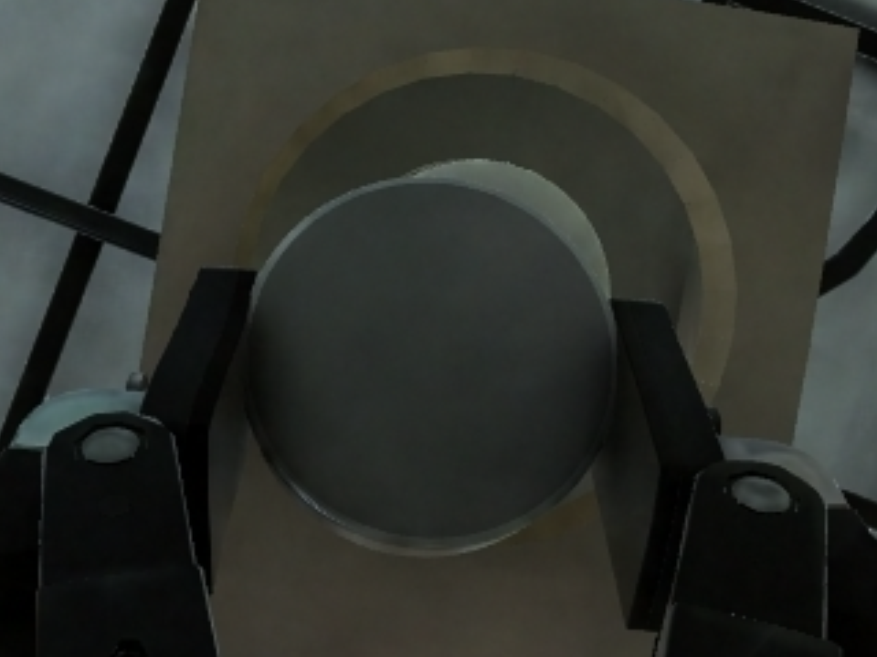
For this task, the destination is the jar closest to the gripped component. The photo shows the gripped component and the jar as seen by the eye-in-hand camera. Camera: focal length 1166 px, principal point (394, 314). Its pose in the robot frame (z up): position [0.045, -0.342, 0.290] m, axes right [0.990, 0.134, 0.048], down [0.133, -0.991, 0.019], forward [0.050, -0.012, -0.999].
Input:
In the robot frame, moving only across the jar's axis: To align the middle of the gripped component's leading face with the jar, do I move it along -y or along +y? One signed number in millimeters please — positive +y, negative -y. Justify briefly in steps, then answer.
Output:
Move right ≈ 9.8 mm, along [0.99, 0.13, 0.00]
Move down in the image ≈ -10.5 mm, along [0.13, -0.99, 0.00]
y: 9.8 × 0.13 + -10.5 × -0.99 = 11.7 mm
Answer: +11.7

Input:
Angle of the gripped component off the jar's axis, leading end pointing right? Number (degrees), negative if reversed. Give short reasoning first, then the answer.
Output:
Leading end at (422, 377)
10 mm back along its center line: (429, 359)
If it were straight, that would be at (429, 383)
The difference has a component of 0.3 px right
At about 8.46 px/mm, that's 0.3 / 8.46 = 0.0 mm
Its tail end leans asin(0.0 / 10) = 0° that way
Answer: 0

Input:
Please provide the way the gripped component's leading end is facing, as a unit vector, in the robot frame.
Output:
[0.03, -0.29, -0.96]

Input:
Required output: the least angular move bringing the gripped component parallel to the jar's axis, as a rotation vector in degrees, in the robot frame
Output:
[17, 2, 0]

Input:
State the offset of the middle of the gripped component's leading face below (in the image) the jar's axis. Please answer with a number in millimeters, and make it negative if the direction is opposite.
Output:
+10.5

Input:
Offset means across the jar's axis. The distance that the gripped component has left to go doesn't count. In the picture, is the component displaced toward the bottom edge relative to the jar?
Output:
Yes

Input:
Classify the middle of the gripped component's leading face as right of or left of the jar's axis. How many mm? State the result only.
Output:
9.8 mm left

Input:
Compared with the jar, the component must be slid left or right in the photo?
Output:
Right

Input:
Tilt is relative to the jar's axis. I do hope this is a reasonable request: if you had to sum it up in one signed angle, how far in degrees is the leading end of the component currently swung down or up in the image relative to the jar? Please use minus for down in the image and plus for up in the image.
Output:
-17°

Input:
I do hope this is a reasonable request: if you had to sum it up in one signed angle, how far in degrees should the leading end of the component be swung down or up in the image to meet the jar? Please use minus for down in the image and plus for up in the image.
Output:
+17°

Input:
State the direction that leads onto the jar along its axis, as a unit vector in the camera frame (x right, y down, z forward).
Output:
[-0.05, -0.02, 1.00]

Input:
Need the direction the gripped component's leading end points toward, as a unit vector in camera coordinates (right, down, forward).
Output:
[-0.05, 0.27, 0.96]

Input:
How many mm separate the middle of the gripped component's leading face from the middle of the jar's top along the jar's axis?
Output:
Unclear when looking along the axis: probably 7 to 25 mm. A side view would settle it.

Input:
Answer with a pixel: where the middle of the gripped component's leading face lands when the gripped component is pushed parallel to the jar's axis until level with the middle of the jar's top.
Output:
(411, 366)

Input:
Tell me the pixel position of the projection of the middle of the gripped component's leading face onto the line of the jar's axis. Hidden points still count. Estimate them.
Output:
(500, 294)
